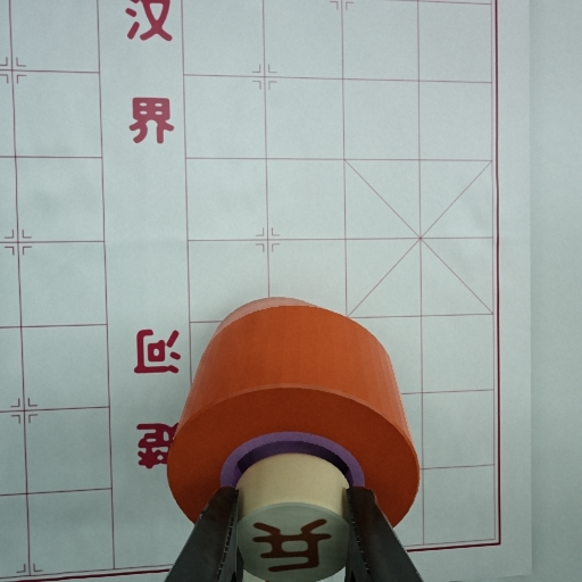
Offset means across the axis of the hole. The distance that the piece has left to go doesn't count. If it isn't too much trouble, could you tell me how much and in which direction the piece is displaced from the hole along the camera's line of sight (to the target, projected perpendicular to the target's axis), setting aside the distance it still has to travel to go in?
3 mm toward the camera
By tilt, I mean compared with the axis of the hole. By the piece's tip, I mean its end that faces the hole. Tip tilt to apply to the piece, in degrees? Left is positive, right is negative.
-2°
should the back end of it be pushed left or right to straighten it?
left
